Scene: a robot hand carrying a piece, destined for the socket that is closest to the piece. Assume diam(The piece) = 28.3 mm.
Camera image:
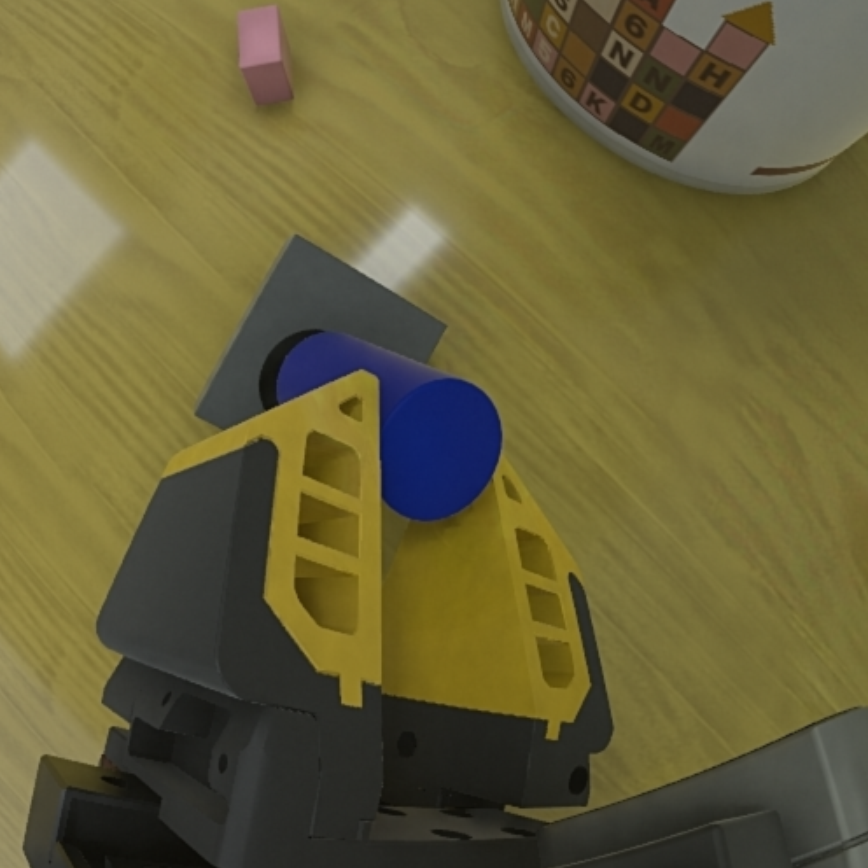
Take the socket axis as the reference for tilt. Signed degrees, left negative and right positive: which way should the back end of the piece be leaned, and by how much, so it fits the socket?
-11.5°

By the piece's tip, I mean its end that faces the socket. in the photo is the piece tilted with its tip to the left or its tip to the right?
left

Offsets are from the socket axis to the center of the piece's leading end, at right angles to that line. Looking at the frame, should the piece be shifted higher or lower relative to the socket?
Lower

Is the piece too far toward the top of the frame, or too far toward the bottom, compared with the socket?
Too far toward the top

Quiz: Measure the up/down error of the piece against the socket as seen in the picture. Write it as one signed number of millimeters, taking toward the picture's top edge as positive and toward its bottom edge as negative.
+2 mm

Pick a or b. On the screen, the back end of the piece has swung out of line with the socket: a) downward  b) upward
a

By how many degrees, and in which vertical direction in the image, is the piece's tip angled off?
6.8° up

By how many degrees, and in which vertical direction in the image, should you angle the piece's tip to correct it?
6.8° down

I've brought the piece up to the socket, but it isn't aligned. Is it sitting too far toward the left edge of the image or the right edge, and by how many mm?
The right edge, 1 mm

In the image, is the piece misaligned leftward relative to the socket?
No
